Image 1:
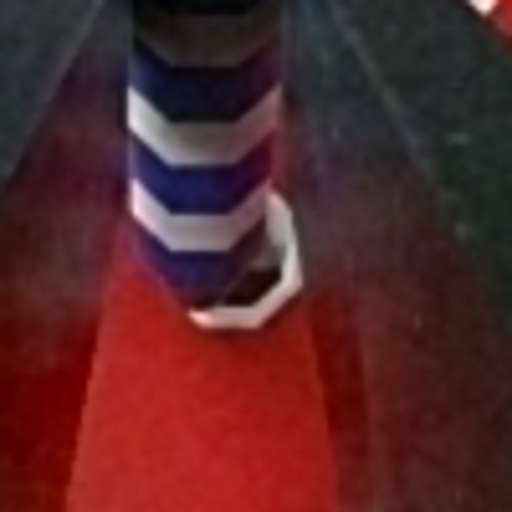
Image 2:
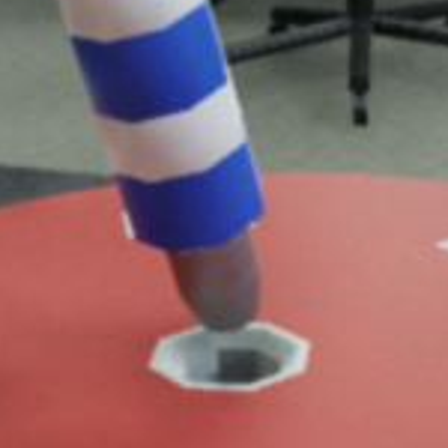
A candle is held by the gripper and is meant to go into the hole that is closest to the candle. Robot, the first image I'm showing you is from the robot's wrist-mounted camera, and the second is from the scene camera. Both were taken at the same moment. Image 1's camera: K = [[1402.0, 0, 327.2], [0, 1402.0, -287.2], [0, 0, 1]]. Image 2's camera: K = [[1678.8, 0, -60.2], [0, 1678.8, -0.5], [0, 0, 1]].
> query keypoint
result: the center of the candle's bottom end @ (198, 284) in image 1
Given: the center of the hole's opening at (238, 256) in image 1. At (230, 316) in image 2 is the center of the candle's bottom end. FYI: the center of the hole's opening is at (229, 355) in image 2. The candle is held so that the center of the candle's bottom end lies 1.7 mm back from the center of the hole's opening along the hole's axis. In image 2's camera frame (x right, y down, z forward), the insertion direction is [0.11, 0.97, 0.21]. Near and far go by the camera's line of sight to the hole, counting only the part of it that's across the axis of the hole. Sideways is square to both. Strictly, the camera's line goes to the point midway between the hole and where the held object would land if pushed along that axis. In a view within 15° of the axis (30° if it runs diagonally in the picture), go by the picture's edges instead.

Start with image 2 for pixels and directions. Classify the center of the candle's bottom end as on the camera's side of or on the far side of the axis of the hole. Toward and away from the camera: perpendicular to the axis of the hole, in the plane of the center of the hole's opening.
Far side
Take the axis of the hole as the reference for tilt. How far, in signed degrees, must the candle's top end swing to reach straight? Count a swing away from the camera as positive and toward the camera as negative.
+10°
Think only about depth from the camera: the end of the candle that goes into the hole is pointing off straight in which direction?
Away from the camera
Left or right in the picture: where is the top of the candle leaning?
Left
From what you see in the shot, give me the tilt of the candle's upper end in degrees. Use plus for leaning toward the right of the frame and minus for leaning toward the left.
-11°
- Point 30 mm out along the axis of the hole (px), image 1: (162, 95)
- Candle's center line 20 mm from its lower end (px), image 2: (175, 134)
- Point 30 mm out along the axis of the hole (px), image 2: (204, 40)
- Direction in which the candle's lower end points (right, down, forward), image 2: [0.31, 0.89, 0.34]
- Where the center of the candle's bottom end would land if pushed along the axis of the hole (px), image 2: (231, 332)
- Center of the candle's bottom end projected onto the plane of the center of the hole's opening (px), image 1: (202, 292)
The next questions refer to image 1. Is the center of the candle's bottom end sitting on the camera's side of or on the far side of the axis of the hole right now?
Camera's side
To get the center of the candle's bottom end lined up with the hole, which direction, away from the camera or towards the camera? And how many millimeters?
Away, 1 mm
